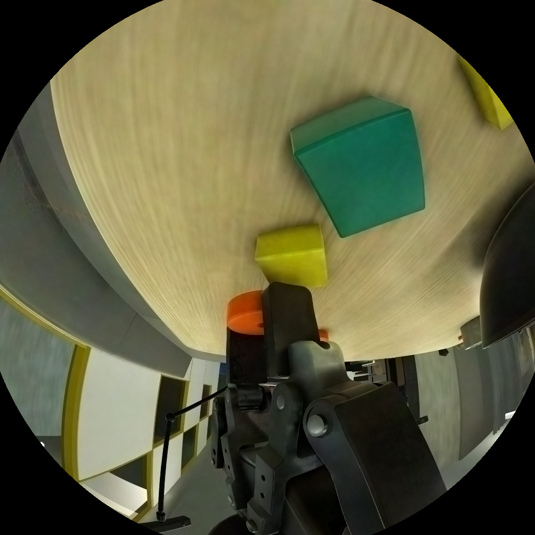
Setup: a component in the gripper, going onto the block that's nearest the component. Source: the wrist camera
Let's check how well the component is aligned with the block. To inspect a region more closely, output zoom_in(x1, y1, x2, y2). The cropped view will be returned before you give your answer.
zoom_in(150, 190, 360, 400)
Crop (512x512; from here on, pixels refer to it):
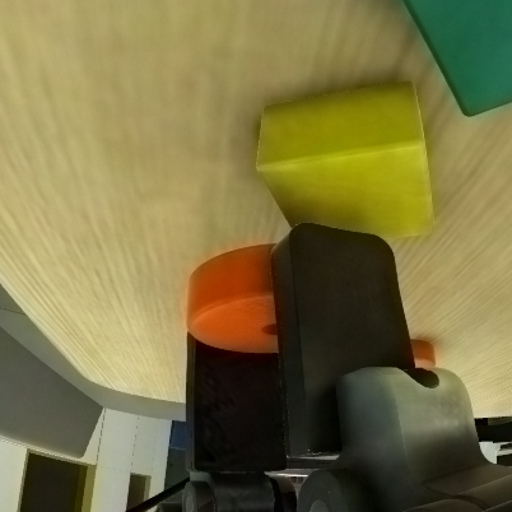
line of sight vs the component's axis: 66 degrees
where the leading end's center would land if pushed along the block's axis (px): [279, 234]
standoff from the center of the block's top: 11.6 mm
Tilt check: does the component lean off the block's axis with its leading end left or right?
left
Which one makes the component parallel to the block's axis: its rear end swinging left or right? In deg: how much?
7 degrees left
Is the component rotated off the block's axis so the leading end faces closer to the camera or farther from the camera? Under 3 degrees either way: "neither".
neither
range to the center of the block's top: 9.6 cm
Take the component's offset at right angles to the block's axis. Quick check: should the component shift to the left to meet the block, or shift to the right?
It should shift to the right.
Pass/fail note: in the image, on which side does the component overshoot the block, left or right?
Left
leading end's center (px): [276, 282]
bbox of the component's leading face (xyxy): [186, 239, 364, 313]
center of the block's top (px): [354, 205]
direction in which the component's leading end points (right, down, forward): [-0.07, -0.82, 0.57]
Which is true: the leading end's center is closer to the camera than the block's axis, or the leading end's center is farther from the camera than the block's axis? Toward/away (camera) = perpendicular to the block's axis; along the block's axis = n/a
farther
